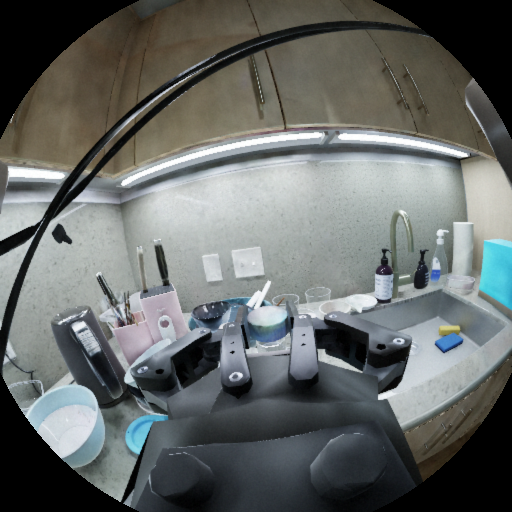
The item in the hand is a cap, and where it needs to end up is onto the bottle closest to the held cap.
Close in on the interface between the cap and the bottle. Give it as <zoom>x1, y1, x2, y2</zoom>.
<zoom>220, 280, 320, 380</zoom>
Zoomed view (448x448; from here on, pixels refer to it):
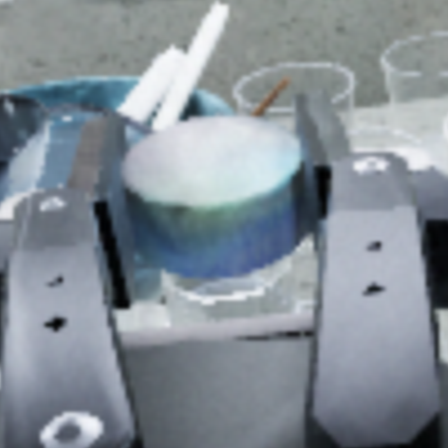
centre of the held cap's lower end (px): (220, 225)
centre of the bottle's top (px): (225, 263)
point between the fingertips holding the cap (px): (212, 151)
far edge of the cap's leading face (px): (214, 178)
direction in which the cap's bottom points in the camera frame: [0.13, 0.97, 0.22]
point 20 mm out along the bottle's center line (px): (214, 183)
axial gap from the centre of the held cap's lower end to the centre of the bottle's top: 19.2 mm
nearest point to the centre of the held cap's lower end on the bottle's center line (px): (214, 186)
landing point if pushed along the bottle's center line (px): (232, 305)
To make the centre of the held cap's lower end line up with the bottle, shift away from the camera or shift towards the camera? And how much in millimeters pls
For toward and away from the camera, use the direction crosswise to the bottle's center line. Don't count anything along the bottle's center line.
away, 15.2 mm
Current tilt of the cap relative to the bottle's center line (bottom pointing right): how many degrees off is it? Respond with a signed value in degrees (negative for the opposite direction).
-1
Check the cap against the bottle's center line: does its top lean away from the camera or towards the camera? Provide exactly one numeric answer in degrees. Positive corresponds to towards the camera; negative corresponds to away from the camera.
3
